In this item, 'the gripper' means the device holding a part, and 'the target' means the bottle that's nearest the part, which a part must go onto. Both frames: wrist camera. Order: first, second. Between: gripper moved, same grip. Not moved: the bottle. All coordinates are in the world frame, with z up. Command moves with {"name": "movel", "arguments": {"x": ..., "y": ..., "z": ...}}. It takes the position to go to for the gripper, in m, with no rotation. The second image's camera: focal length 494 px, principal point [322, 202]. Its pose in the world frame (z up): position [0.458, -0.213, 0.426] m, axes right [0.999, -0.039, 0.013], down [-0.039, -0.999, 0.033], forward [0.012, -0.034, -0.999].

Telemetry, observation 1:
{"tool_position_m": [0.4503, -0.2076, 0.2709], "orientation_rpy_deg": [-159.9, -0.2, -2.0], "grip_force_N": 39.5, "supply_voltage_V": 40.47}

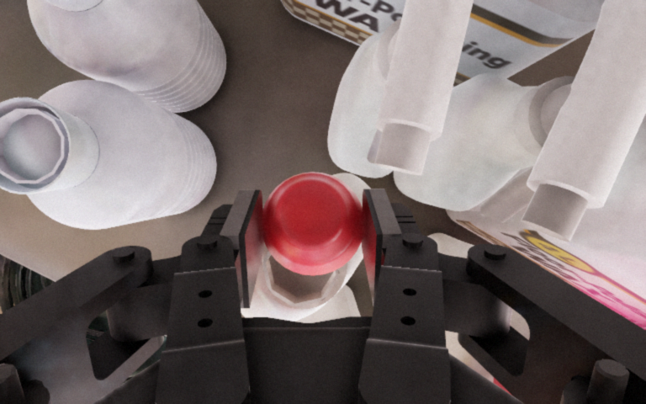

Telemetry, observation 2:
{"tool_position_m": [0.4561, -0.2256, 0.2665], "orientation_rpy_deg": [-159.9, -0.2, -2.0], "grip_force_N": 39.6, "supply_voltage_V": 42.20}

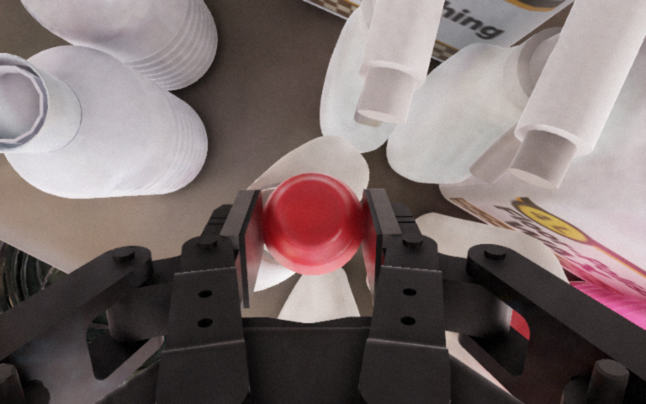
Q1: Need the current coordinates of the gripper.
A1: [0.4561, -0.2256, 0.2665]
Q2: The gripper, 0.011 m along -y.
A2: {"name": "movel", "arguments": {"x": 0.4561, "y": -0.2366, "z": 0.2665}}
